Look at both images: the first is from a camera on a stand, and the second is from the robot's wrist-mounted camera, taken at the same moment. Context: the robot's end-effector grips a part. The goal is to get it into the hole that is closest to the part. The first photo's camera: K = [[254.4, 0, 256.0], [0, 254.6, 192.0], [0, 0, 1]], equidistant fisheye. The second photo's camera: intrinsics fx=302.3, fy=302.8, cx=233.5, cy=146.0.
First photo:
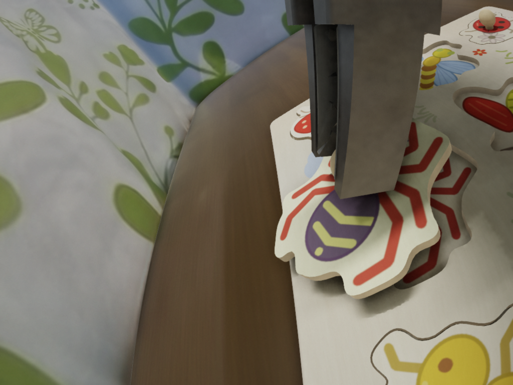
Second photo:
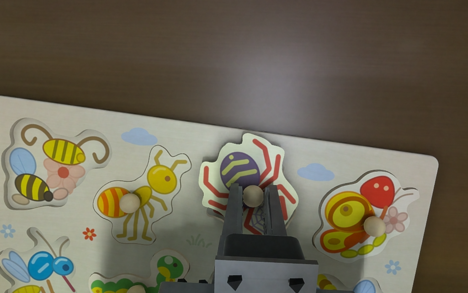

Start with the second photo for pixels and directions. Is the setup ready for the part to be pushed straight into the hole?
No. Tilt the part's back end 7° toward the bottom of the picture, pivoting on its leading end. Move the part 1.0 mm to the right and 11.6 mm toward the bottom of the picture. Then guide it straight in.
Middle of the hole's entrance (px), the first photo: (395, 197)
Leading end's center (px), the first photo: (359, 196)
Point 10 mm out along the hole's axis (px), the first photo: (389, 178)
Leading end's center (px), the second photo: (249, 187)
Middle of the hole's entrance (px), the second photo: (250, 199)
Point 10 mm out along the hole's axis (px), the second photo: (251, 204)
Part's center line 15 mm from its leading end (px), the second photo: (250, 190)
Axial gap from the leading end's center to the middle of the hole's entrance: 12.2 mm
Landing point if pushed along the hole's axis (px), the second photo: (249, 182)
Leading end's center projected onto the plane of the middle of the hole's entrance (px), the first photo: (370, 217)
